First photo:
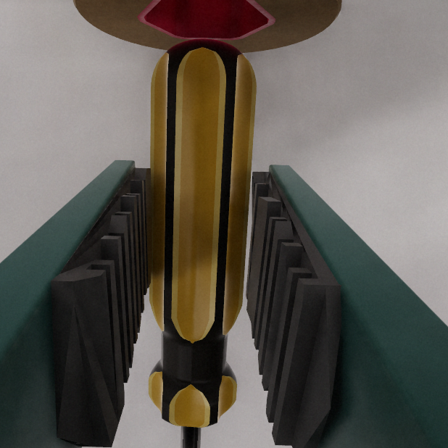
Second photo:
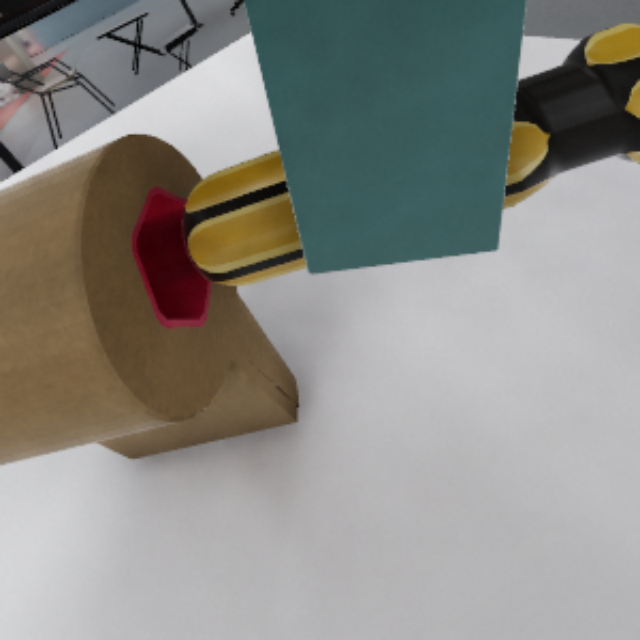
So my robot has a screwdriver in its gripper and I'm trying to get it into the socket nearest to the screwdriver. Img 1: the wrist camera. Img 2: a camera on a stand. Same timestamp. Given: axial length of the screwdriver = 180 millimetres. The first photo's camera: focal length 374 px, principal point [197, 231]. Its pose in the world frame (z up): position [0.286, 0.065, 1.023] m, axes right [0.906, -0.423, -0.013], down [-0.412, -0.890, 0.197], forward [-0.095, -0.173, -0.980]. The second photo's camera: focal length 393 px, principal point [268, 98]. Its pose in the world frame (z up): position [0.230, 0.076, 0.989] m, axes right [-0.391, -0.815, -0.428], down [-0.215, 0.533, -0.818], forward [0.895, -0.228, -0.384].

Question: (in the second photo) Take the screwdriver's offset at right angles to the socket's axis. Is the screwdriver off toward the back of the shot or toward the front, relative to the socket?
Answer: Toward the front

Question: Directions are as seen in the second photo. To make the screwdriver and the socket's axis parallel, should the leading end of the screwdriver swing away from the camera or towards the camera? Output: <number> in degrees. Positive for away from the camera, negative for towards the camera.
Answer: +0.7

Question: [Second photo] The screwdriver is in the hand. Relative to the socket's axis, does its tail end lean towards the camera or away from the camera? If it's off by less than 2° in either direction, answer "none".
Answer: none

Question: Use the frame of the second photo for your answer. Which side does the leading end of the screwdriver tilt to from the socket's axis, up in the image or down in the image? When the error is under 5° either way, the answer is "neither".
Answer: neither

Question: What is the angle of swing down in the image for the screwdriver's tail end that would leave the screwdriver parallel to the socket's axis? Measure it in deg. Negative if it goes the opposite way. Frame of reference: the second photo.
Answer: -0.8
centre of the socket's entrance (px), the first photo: [206, 20]
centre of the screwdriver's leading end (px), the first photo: [205, 41]
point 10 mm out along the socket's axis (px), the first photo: [204, 74]
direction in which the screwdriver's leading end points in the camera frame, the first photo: [0.03, -0.98, -0.22]
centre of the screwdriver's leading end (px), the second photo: [193, 240]
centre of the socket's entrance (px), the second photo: [178, 254]
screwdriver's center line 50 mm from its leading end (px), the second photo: [464, 149]
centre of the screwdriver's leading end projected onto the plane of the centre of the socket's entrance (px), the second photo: [172, 247]
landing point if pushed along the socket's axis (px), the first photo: [206, 16]
